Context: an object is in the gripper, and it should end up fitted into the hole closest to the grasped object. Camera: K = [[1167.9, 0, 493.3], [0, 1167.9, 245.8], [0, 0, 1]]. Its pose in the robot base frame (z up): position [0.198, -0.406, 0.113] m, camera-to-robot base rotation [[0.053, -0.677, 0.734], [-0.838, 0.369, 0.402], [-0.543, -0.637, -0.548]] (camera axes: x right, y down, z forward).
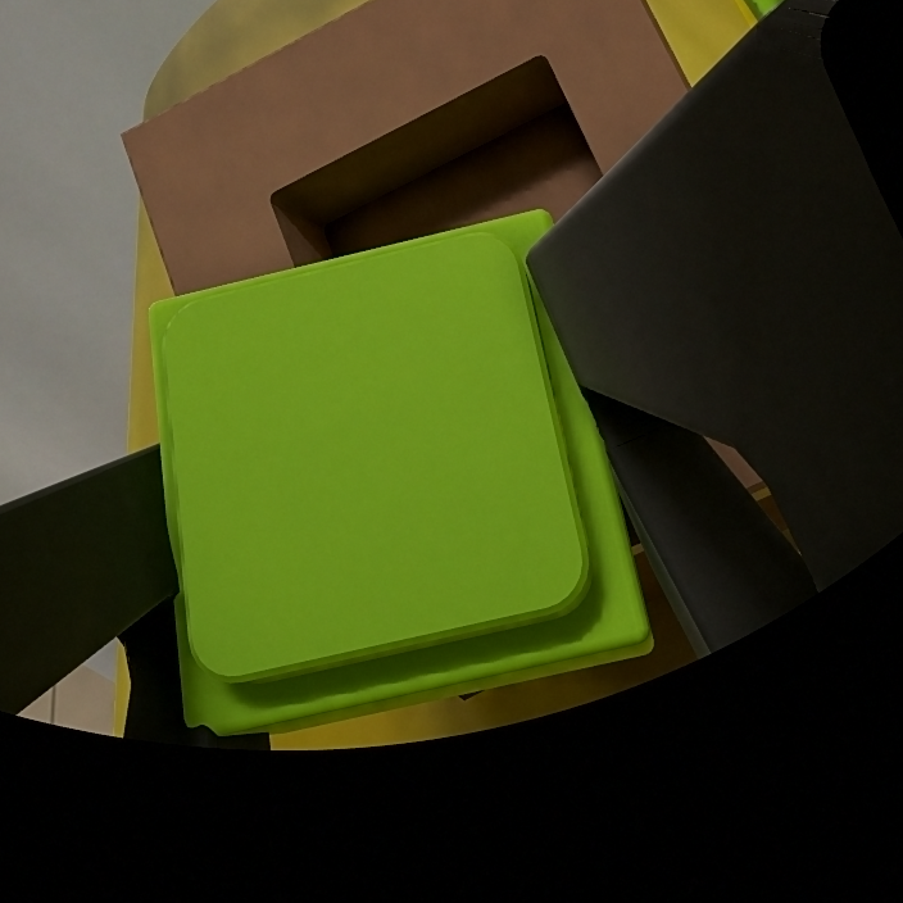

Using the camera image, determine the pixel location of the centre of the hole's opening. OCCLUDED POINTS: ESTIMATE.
(462, 263)

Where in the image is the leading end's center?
(429, 499)

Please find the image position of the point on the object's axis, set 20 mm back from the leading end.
(374, 454)

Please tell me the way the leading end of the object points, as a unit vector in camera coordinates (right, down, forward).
[0.14, 0.36, 0.92]

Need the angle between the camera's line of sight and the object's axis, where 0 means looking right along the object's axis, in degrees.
14.4°

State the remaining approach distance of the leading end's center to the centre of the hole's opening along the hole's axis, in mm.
10.6 mm

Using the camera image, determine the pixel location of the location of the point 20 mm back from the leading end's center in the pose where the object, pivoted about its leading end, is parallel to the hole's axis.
(339, 497)

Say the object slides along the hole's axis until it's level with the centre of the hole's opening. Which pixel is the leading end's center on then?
(464, 500)

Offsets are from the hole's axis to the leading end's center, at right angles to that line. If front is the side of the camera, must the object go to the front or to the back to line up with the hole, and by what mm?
To the back, 8.6 mm.

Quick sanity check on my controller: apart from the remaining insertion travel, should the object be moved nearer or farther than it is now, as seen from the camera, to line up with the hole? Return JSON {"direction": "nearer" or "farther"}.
{"direction": "farther"}

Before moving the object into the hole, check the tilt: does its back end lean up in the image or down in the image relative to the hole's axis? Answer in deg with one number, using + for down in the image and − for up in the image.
-10.2

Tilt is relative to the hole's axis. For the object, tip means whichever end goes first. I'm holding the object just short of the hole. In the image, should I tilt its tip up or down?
Up

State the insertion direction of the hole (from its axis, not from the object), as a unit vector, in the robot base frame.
[0.56, 0.24, -0.79]

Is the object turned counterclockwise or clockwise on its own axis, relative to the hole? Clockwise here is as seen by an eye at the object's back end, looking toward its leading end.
Clockwise

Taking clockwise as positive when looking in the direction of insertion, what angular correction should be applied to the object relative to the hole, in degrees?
-10.3°

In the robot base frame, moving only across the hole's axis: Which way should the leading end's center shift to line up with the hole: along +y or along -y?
-y

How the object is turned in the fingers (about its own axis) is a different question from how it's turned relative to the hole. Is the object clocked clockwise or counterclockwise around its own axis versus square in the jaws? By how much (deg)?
Clockwise, 9.5°

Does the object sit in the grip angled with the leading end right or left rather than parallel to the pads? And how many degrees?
Right, 0.1°

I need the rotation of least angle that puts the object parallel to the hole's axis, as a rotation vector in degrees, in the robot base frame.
[-6, -6, -6]

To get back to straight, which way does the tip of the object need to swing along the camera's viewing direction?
Toward the camera
